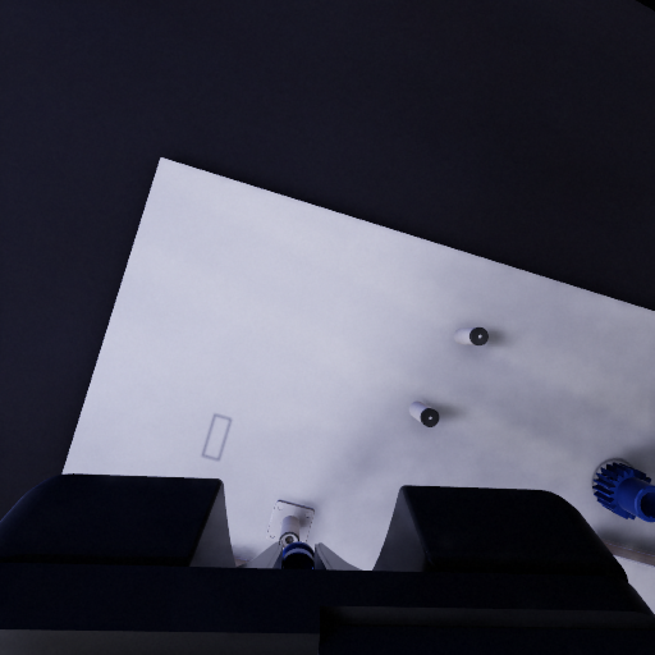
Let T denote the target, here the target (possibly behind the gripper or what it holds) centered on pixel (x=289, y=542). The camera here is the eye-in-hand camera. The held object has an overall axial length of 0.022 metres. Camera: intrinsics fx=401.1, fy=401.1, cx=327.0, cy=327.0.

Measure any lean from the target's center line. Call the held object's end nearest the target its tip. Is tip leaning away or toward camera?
away
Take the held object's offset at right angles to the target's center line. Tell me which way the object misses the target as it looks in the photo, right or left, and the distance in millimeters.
Right, 3.6 millimeters
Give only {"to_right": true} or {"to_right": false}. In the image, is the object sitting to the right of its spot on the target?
{"to_right": true}
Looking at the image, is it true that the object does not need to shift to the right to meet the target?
Yes
